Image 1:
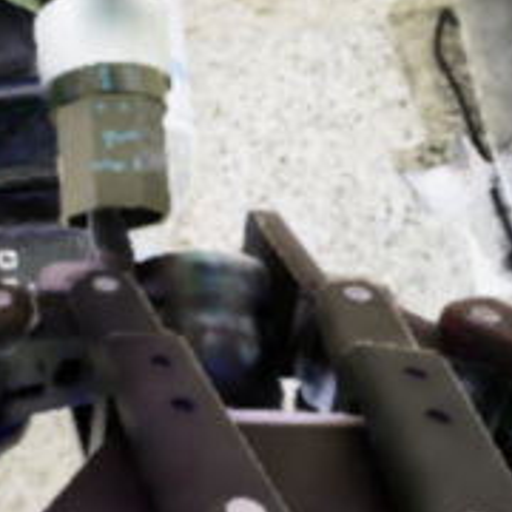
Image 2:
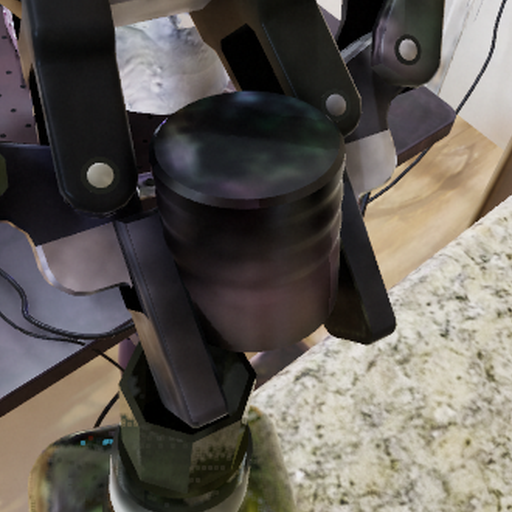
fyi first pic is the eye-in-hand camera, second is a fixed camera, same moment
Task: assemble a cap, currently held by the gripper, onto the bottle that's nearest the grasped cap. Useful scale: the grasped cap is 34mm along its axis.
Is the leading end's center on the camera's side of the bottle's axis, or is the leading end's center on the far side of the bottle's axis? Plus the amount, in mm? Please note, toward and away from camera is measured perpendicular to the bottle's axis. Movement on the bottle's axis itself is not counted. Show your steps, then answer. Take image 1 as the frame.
Image 1: leading end at (193, 278), bottle at (114, 219)
Image 2: leading end at (255, 287), bottle at (189, 379)
Let g be the gap along the axis, d the offset away from image 1's camera, and s the offset to the right in image 1
s ≈ 15.9 mm
In image 1 it looks 13.5 mm out along the axis: 0.97 g + 0.25 d - 0.01 s = 13.5
In image 2 it looks 17.4 mm out along the axis: 0.47 g - 0.7 d + 0.54 s = 17.4
Solving: g = 14.8 mm, d = -2.7 mm
So: camera's side, 2.7 mm

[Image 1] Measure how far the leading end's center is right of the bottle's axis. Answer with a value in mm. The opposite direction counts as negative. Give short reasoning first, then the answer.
Leading end at (193, 278), bottle at (114, 219)
Gap along the axis ≈ 14.8 mm
Pushed straight on, it lands at (187, 211)
Its miss has a component of 72.6 px right
Scale that way ≈ 4.58 px/mm
Offset = 72.6 / 4.58 = 15.9 mm
So: 15.9

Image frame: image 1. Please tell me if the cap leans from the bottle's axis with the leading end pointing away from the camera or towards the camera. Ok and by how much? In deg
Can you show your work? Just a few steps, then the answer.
If it were straight, the cap would be seen about 80° from end-on
It's seen about 69° from end-on
Its tail end leans 80 - 69 = 11° towards the camera, so its leading end points away from the camera
So: away, 11°

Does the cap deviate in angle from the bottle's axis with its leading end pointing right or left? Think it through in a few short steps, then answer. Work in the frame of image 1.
Leading end at (193, 278)
10 mm back along its center line: (196, 323)
If it were straight, that would be at (197, 325)
The difference has a component of 1.4 px left
At about 4.93 px/mm, that's 1.4 / 4.93 = 0.3 mm
Its tail end leans asin(0.3 / 10) = 2° that way, so its leading end points right
So: right
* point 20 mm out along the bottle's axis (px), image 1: (120, 308)
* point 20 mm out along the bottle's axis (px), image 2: (193, 323)
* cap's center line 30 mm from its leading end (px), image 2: (248, 161)
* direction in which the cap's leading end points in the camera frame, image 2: [-0.07, 0.73, 0.68]
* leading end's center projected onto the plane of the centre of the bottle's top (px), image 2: (248, 329)

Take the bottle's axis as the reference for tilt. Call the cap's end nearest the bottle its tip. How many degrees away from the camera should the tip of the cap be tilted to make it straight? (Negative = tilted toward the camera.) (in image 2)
7°
